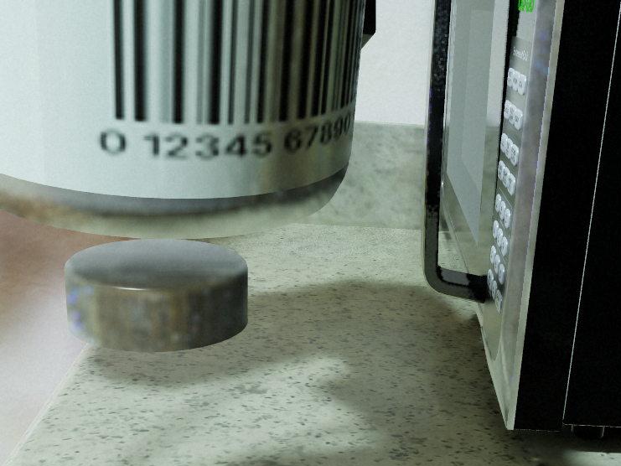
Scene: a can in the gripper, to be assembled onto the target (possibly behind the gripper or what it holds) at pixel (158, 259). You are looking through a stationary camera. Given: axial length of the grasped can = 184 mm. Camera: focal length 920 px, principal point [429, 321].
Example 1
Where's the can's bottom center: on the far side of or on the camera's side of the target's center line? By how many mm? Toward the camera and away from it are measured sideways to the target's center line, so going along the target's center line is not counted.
camera's side, 2.6 mm
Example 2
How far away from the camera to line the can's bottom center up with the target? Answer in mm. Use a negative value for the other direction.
+2.6
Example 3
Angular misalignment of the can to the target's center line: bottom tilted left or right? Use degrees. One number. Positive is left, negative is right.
+1
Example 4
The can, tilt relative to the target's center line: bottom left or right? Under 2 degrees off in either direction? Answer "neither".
neither
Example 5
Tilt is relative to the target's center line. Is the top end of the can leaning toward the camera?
Yes
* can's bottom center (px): [158, 174]
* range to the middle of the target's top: 14.2 cm
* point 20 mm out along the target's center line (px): [155, 122]
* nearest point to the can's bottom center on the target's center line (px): [156, 170]
